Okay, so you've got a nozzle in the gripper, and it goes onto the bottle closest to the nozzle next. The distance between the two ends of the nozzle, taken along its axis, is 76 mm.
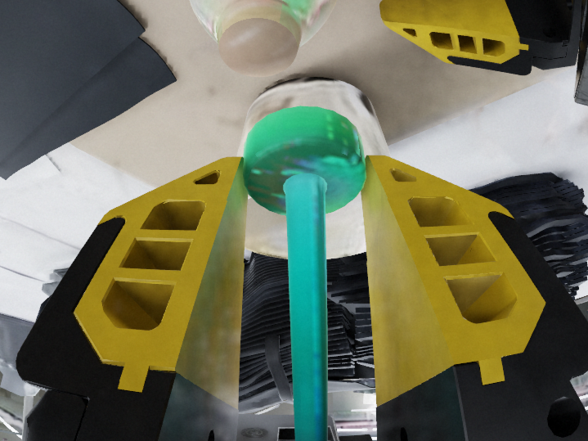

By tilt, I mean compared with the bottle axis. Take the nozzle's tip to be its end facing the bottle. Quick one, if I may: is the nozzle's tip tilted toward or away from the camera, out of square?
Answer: Away
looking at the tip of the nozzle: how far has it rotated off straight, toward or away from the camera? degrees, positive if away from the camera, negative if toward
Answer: +9°
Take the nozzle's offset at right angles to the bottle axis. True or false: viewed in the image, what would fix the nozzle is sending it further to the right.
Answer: False
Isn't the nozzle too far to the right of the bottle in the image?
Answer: Yes
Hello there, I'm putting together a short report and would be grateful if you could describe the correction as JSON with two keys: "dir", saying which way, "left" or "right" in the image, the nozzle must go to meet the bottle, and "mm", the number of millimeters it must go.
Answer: {"dir": "left", "mm": 13.3}
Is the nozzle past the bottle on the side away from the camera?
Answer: Yes
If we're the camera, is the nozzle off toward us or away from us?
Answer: away from us
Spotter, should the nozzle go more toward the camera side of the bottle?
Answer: Yes
